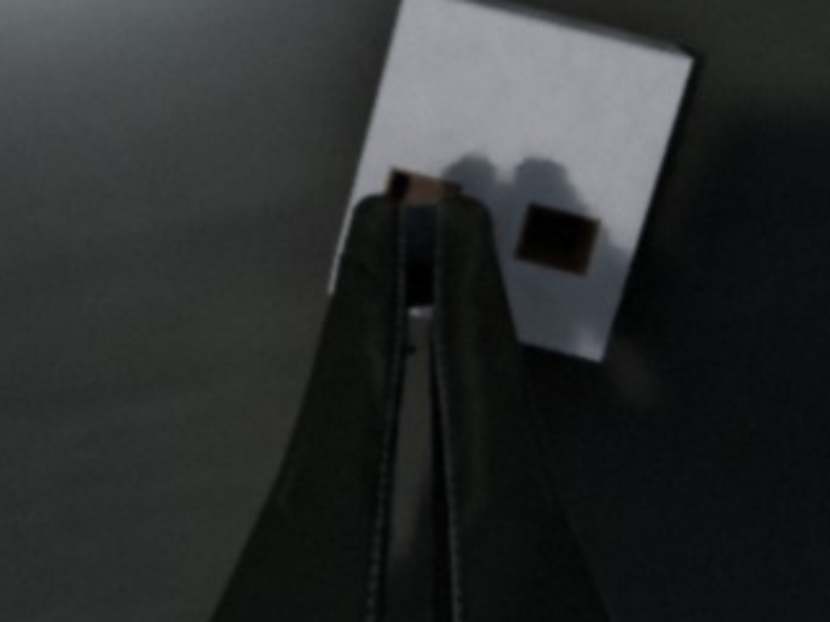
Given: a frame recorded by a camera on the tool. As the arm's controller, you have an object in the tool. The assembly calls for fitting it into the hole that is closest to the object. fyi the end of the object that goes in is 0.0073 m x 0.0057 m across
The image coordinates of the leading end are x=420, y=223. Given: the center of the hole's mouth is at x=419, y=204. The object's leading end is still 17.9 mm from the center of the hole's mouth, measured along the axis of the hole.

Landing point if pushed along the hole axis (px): x=420, y=180
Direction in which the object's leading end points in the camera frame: [0.04, -0.42, 0.91]

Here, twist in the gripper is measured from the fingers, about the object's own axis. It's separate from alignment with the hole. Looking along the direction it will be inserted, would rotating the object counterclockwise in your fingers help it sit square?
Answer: No

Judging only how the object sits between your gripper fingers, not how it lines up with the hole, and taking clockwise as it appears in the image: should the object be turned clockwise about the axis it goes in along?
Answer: Yes

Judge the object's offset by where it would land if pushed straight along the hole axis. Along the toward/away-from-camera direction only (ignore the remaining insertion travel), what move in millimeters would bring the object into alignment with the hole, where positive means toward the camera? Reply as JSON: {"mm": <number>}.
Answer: {"mm": -3.3}

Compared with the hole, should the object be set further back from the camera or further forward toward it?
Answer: Further back

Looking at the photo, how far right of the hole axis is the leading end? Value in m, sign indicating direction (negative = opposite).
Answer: +0.0001
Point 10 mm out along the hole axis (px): x=419, y=228
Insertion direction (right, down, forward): [0.04, -0.17, 0.98]

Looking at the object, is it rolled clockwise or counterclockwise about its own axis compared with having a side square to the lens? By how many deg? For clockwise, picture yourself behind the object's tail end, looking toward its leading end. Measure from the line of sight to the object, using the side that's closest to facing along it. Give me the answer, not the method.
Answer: 11° counterclockwise
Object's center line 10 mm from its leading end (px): x=419, y=273
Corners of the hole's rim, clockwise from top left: x=394, y=171, x=457, y=187, x=444, y=237, x=381, y=221

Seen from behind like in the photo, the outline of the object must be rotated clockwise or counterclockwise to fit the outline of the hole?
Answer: clockwise

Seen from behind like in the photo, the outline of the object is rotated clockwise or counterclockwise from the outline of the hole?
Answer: counterclockwise
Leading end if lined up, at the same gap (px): x=419, y=249

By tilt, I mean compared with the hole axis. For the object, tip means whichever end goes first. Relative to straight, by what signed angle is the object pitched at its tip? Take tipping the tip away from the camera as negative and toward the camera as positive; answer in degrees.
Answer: +15°

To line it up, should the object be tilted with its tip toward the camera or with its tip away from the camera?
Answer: Tilt it 15° with its tip away from the camera.
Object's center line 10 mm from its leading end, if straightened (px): x=420, y=252
